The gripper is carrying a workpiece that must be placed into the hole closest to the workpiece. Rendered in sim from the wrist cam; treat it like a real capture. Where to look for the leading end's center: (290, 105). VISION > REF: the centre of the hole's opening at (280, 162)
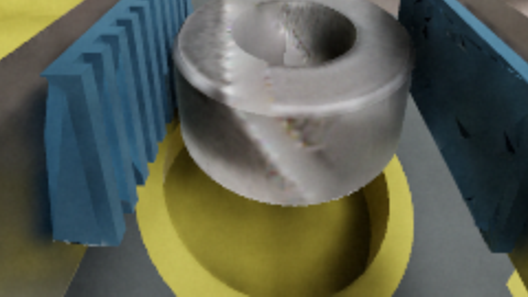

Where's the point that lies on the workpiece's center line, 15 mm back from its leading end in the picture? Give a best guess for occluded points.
(292, 41)
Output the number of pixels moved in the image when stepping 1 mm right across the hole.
5.2
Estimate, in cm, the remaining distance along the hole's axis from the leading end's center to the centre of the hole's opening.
0.8 cm
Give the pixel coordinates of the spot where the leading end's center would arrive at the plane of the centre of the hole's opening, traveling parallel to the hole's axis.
(282, 133)
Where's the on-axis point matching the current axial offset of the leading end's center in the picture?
(289, 133)
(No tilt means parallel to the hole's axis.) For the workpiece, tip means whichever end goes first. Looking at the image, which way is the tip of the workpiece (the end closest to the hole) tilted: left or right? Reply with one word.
right
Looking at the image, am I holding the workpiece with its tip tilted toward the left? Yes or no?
No
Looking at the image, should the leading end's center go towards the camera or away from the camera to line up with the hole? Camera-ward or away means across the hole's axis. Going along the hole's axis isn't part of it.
Towards
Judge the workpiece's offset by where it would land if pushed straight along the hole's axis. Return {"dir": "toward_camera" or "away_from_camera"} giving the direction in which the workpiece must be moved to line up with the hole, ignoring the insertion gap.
{"dir": "toward_camera"}
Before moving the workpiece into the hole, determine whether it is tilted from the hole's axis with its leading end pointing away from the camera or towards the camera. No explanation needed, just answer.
Towards
